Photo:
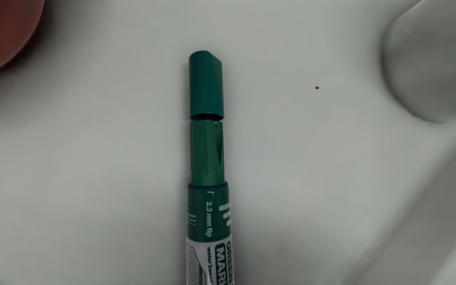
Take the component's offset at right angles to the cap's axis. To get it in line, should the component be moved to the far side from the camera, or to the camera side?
To the far side from the camera, 4.7 mm.
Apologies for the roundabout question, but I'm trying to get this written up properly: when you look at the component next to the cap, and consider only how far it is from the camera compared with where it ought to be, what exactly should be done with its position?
Move it farther from the camera
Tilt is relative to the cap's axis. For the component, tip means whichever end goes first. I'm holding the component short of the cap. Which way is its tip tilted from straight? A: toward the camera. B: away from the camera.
A
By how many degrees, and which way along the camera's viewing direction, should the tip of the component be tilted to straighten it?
3° away from the camera
